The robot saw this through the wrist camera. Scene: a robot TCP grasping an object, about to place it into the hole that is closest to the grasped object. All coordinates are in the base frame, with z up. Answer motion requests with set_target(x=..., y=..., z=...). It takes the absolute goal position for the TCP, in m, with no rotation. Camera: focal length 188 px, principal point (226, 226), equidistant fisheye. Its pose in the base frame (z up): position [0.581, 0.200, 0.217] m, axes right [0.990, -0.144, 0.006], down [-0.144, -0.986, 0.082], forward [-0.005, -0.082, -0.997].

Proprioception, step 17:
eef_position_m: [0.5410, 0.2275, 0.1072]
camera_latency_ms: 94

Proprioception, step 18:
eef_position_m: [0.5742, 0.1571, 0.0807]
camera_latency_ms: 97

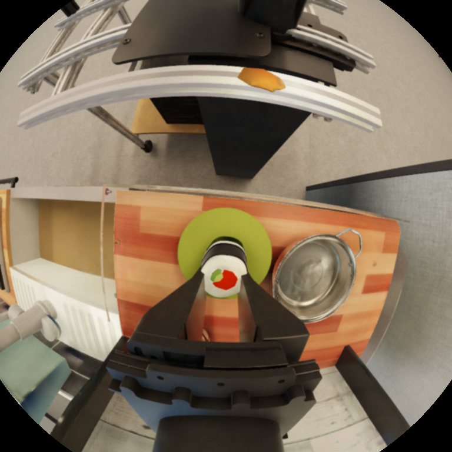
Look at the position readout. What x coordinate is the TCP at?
0.5742 m
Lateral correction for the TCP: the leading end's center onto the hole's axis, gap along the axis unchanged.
set_target(x=0.5746, y=0.1568, z=0.0807)
